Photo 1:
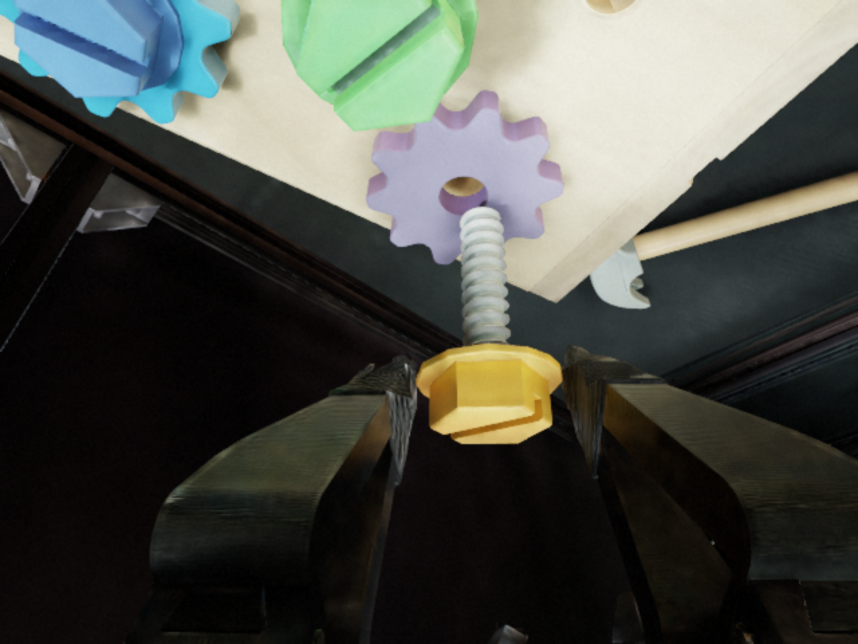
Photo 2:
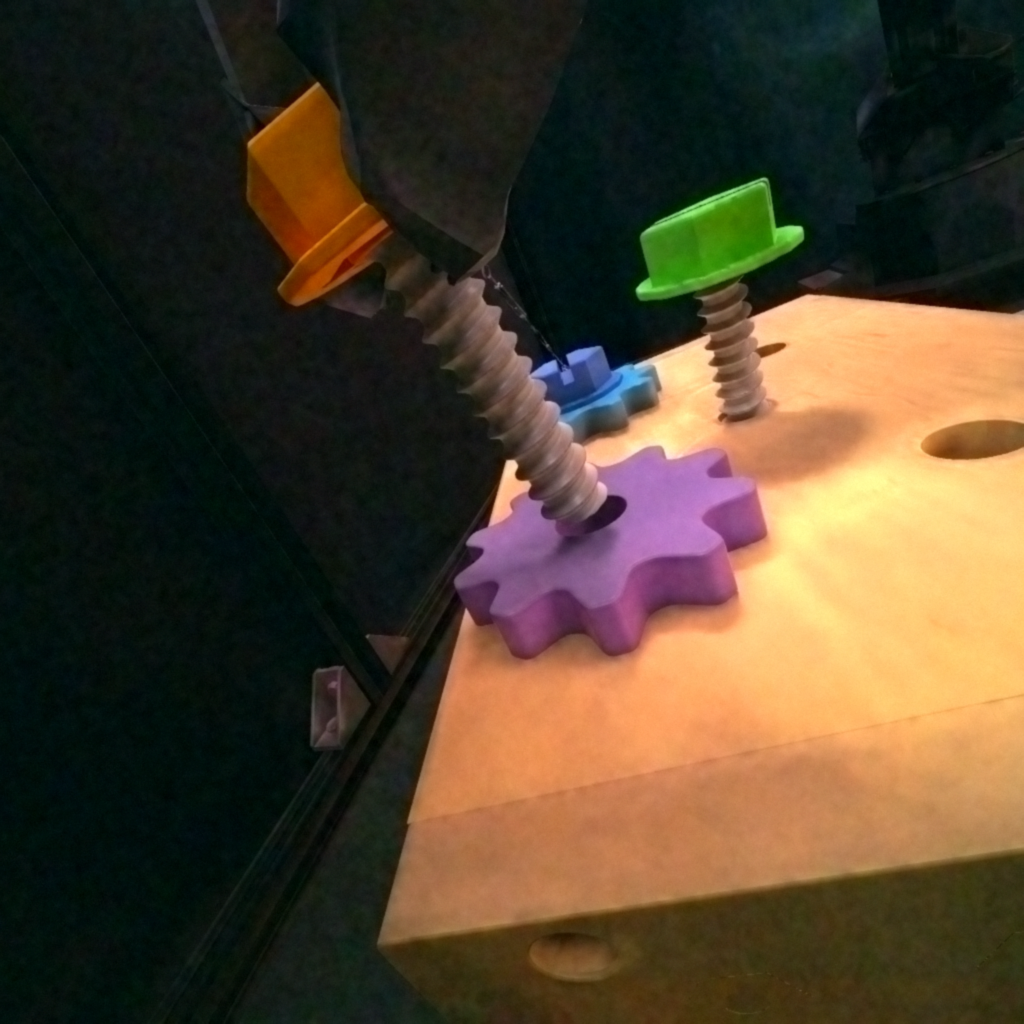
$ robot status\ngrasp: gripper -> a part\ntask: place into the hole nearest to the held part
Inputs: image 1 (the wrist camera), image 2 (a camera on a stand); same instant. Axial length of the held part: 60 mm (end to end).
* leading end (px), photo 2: x=578, y=504
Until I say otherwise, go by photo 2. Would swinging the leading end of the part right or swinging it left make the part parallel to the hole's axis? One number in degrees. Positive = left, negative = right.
+8.9
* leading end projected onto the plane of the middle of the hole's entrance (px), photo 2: x=589, y=529
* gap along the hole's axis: 4.9 mm
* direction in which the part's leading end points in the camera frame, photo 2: [0.53, 0.74, 0.42]
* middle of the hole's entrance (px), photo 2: x=589, y=514
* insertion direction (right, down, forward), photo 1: [0.03, -0.77, 0.64]
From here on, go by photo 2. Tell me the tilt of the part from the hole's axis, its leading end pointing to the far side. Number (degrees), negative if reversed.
+5.0
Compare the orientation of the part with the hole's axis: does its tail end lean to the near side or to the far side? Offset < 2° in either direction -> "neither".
near side
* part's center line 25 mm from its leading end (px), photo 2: x=496, y=375
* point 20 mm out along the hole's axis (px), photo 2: x=547, y=411
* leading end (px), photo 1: x=480, y=218
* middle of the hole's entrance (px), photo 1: x=463, y=197
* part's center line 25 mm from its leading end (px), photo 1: x=483, y=296
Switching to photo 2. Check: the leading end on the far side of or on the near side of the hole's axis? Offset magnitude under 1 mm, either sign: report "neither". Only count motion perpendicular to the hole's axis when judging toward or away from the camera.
near side
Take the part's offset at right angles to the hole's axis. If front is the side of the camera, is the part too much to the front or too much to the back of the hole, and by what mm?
Too much to the front, 5.6 mm.
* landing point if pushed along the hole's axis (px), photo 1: x=479, y=206
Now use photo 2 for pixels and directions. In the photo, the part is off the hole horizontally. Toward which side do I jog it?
The right side
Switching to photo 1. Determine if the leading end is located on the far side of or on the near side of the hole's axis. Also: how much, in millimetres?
3.6 mm to the far side
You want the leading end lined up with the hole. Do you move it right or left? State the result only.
left
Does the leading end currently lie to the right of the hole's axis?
yes
